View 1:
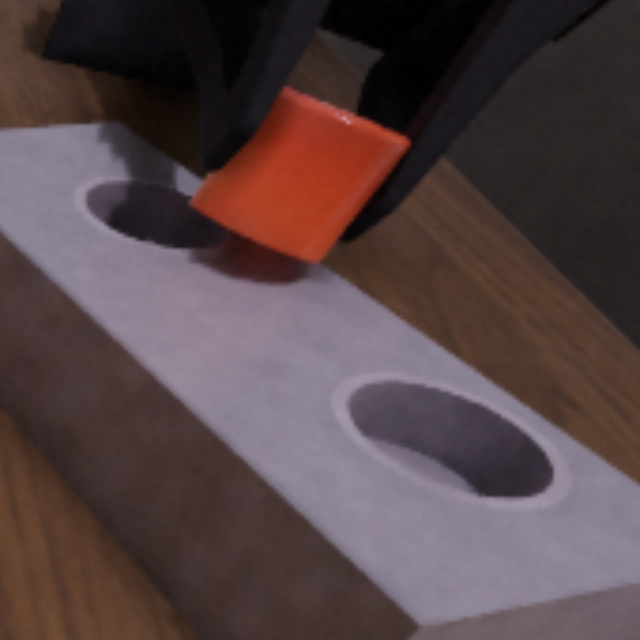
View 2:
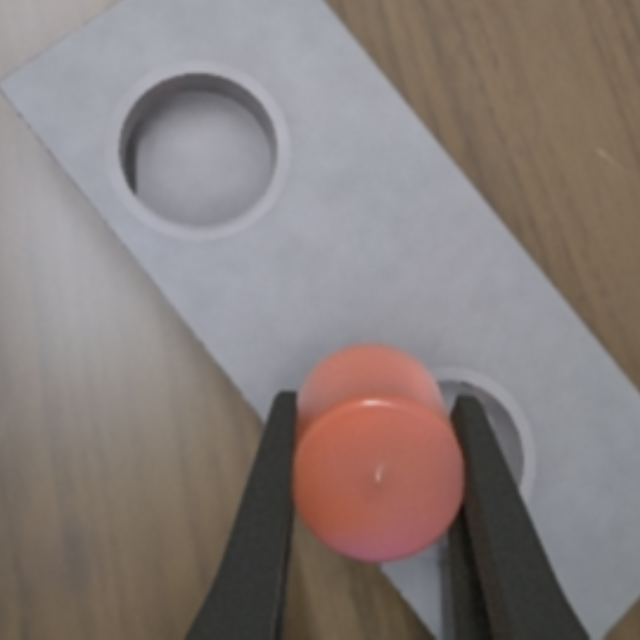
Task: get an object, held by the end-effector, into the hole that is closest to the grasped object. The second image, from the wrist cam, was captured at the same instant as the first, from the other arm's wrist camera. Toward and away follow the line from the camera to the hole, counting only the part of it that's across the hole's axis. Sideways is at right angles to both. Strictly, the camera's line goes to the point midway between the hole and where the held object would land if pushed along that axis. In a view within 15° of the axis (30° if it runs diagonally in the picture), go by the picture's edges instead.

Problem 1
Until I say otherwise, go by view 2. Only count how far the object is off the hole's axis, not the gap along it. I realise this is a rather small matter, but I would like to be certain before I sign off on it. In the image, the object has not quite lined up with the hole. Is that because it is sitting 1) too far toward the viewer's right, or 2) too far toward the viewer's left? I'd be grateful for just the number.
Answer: 2
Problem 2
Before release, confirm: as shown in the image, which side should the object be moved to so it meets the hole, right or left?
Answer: Right
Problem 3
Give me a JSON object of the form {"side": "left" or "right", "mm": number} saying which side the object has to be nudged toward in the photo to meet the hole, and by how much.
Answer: {"side": "right", "mm": 17.0}
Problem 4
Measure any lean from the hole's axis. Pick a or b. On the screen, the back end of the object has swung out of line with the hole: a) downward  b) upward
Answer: a
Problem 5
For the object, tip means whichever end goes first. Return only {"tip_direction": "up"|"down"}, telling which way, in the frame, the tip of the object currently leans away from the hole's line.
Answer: {"tip_direction": "up"}
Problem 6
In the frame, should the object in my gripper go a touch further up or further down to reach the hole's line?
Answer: down
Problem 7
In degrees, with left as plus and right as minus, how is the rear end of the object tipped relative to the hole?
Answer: +10°
